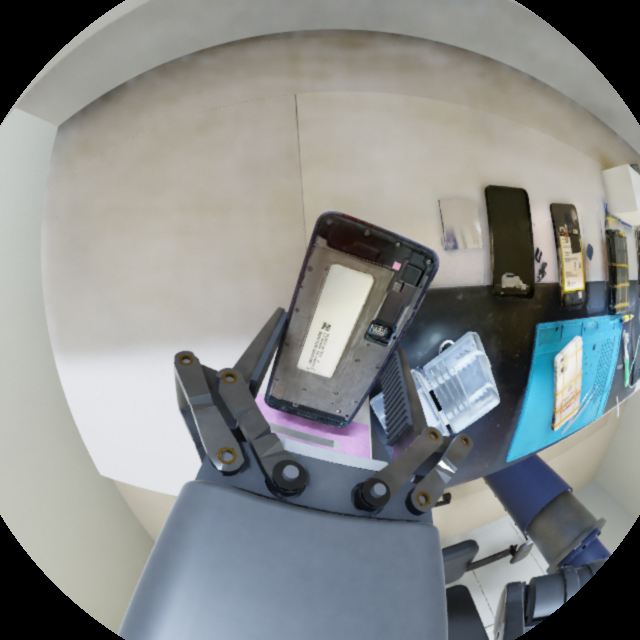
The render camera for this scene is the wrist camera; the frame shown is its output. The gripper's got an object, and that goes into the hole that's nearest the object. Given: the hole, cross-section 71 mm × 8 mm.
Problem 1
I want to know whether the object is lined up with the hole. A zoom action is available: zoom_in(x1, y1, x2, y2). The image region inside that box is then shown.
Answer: zoom_in(180, 170, 500, 490)
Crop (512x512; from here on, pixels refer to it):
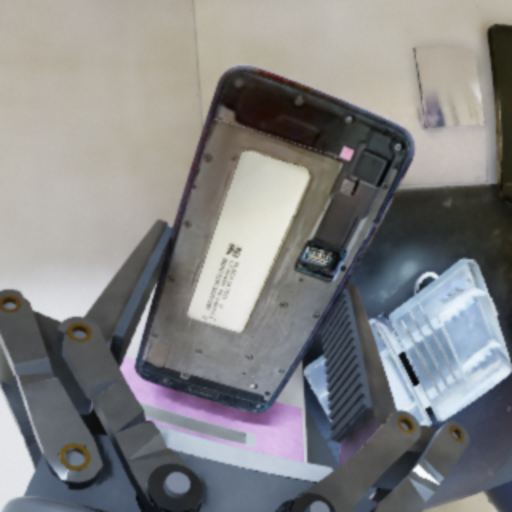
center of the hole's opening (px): (184, 422)
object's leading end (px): (200, 393)
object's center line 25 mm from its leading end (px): (214, 361)
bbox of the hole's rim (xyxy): [119, 396, 246, 444]
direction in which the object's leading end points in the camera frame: [-0.31, 0.83, 0.47]
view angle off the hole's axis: 37°
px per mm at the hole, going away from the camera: 1.4
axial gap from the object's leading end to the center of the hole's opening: 25.4 mm
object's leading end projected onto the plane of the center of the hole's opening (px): (187, 420)
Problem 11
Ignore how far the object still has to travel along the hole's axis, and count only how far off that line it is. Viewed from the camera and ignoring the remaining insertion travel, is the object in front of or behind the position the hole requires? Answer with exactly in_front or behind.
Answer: behind
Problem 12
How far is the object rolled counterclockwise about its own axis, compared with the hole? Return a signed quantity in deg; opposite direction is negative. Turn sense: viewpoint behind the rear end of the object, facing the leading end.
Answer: -1
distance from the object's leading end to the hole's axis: 2.1 mm
